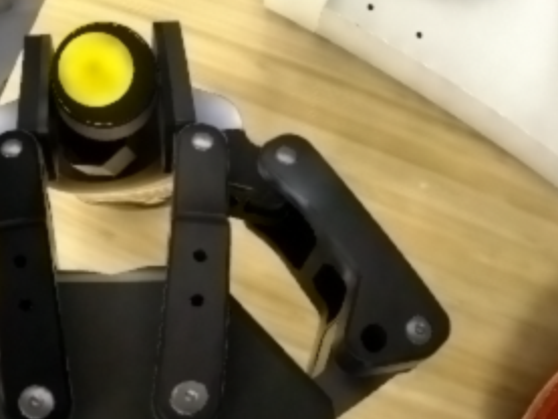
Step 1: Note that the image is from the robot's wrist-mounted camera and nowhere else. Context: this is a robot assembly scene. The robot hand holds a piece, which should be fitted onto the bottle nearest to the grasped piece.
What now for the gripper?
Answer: Tilt the piece's rear end 11.1 degrees left and 8.9 degrees toward the top of the picture, pivoting on its leading end. Move the piece 8.3 mm left and 9.4 mm toward the bottom of the picture. Then push it straight on.
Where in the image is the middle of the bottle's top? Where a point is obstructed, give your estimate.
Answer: (89, 128)
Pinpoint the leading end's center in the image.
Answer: (105, 87)
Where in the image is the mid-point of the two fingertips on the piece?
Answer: (103, 50)
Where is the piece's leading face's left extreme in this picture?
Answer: (53, 91)
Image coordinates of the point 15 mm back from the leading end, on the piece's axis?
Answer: (104, 80)
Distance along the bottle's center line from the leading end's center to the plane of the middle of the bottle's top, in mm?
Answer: 12.2 mm
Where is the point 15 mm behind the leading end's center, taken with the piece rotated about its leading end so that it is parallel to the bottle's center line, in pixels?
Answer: (94, 72)
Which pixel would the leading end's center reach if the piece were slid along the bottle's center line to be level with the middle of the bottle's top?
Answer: (113, 98)
